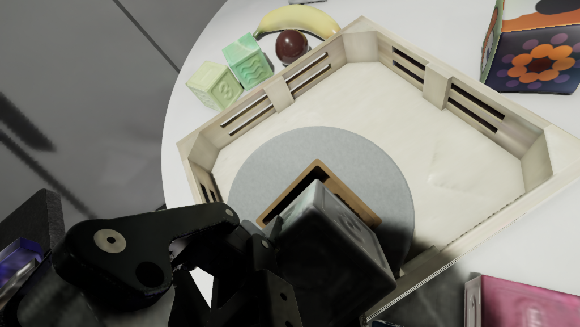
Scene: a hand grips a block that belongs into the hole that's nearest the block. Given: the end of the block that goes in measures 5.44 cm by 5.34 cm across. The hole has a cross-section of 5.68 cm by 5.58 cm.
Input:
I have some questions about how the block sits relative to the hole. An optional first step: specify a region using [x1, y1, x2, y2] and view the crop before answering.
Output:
[200, 117, 410, 327]
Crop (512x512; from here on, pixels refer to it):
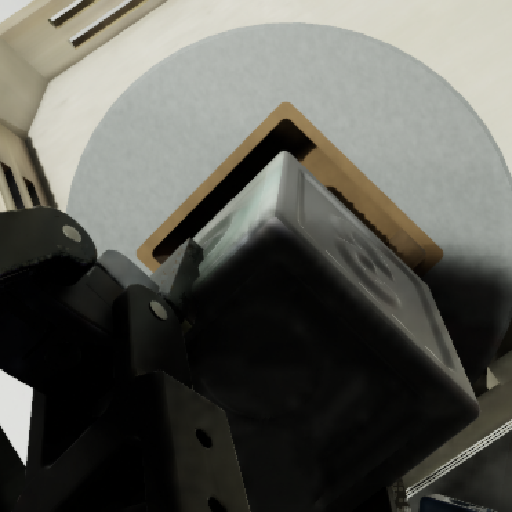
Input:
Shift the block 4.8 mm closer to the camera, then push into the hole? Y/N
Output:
No. Swing the block's back end 2° right and 2° closer to the camera, pivoting on its leading end. Then make that move, and slide it straight in.
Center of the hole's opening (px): (286, 253)
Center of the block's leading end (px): (285, 283)
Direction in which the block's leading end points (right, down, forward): [0.13, -0.17, 0.98]
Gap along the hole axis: 10.2 mm
